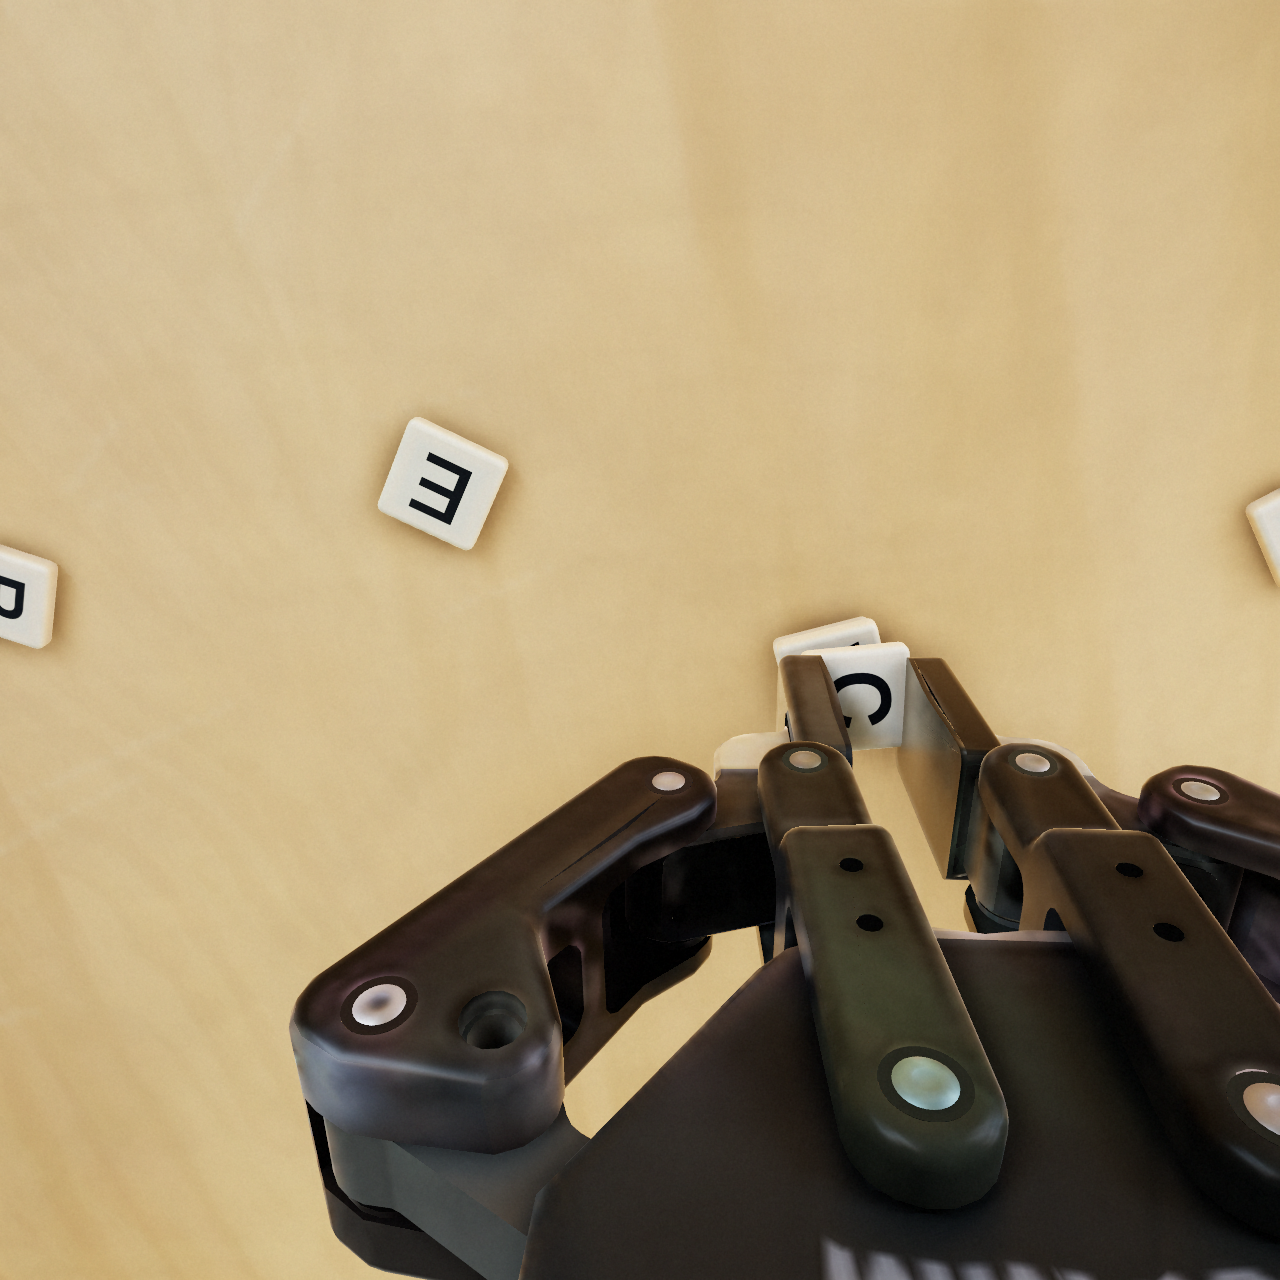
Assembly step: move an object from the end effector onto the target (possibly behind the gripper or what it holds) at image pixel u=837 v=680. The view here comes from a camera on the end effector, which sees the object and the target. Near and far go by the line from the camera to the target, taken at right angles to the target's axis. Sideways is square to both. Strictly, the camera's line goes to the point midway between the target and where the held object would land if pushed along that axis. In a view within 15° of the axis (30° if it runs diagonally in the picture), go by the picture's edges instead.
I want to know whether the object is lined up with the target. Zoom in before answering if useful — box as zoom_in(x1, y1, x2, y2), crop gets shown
zoom_in(720, 520, 990, 790)
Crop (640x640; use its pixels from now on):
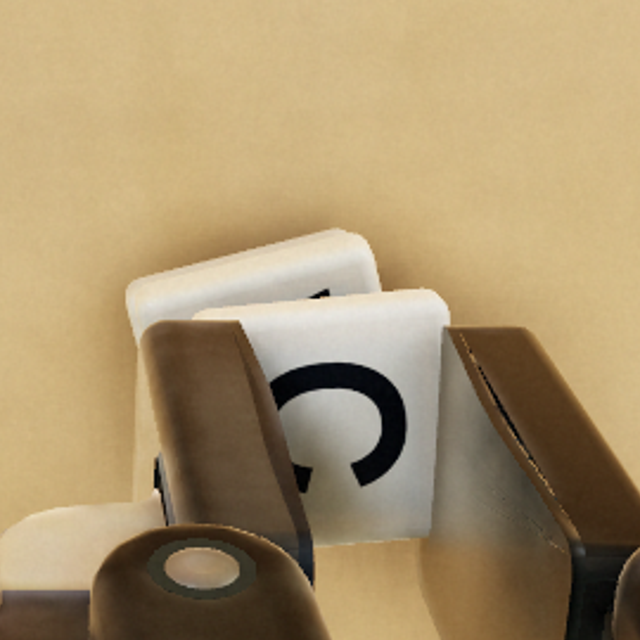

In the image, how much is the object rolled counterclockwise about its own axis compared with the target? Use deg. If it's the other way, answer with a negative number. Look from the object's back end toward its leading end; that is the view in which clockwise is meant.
-10

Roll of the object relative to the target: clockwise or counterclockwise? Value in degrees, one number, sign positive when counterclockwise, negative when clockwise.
-10

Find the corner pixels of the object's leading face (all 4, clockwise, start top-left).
(185, 307), (439, 283), (449, 518), (202, 540)

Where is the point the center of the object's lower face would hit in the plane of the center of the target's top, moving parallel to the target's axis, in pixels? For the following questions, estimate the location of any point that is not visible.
(303, 368)

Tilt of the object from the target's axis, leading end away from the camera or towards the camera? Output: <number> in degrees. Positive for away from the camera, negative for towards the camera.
+9

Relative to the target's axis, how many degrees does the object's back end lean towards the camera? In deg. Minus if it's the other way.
+9

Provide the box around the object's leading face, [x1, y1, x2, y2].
[185, 283, 449, 540]

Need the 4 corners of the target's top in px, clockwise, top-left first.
(133, 305), (373, 245), (419, 452), (188, 506)

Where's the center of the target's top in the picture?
(277, 380)

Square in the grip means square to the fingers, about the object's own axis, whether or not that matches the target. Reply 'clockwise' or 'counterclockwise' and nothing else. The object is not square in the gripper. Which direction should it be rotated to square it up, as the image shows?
clockwise

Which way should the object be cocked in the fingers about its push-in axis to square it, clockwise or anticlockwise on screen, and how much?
clockwise, 6°

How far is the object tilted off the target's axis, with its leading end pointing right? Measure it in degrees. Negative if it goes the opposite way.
-3

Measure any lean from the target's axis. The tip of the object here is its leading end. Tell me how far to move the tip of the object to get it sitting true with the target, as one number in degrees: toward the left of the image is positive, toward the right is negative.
-3°

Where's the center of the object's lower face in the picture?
(318, 414)

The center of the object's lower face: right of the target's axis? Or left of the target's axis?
right

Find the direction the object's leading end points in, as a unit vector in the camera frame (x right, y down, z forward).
[0.05, -0.26, 0.96]
